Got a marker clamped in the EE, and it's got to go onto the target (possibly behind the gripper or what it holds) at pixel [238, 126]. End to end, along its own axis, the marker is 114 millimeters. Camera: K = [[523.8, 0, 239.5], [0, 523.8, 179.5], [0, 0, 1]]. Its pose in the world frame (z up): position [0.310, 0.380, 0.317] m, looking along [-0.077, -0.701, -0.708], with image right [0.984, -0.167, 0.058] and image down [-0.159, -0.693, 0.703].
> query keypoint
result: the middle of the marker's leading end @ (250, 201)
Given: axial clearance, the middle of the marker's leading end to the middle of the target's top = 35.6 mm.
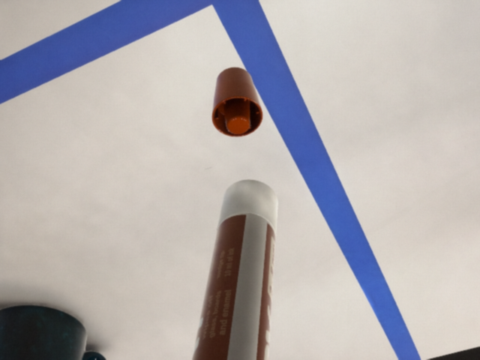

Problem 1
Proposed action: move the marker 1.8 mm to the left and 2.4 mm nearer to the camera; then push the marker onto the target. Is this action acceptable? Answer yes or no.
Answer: No. Swing the marker's tail end 8 degrees to the right and 9 degrees further from the camera, pivoting on its leading end. Then make that move, and push it straight on.
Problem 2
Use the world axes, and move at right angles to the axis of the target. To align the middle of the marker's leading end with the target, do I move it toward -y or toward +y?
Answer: +y
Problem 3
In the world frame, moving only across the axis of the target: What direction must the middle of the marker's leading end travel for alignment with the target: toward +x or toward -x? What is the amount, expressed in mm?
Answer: 1.6 mm -x
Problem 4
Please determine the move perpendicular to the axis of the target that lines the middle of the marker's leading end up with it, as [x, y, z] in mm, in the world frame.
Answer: [-1.6, 2.6, 0.0]
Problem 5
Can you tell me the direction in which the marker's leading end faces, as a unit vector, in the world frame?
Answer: [0.12, -0.18, -0.98]
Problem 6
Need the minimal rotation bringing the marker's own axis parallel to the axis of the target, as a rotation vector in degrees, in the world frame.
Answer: [10, 7, 0]
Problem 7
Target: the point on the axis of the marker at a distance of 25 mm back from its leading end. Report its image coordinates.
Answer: (243, 255)
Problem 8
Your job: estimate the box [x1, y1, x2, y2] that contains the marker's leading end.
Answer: [223, 179, 277, 222]
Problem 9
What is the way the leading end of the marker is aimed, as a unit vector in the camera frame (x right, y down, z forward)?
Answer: [0.09, -0.58, 0.81]
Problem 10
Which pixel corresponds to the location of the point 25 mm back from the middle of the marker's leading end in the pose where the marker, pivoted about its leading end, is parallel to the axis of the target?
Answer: (256, 264)
